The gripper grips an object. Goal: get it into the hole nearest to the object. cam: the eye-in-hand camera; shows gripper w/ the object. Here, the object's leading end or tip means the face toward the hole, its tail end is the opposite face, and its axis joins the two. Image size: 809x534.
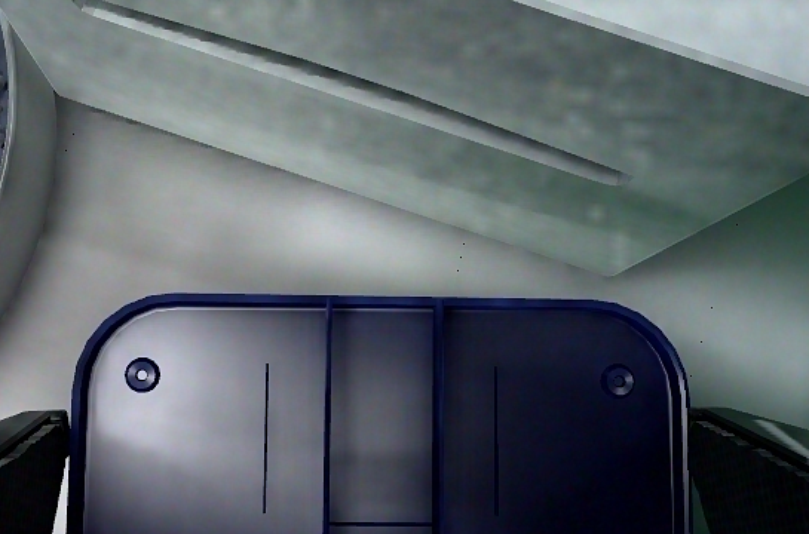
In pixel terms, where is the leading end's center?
(381, 295)

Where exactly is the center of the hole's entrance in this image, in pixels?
(349, 87)

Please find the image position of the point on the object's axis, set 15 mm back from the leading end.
(380, 428)

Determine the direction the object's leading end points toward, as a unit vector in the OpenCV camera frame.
[0.01, -0.99, 0.10]

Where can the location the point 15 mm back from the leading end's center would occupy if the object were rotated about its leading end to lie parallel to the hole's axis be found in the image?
(340, 422)

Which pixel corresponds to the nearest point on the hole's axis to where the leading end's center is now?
(287, 265)

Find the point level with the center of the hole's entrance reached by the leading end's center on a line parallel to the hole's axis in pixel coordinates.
(439, 114)

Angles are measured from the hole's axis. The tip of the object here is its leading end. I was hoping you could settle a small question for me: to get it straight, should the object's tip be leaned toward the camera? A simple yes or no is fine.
No

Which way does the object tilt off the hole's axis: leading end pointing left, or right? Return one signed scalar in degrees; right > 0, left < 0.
-17.9

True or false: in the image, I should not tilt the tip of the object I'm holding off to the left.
True

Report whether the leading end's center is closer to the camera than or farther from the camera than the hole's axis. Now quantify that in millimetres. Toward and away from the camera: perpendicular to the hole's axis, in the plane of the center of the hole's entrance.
1.0 mm closer

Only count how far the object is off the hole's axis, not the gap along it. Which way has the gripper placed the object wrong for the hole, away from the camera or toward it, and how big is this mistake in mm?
Toward the camera, 1.0 mm.

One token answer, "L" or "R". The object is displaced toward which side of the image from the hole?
R
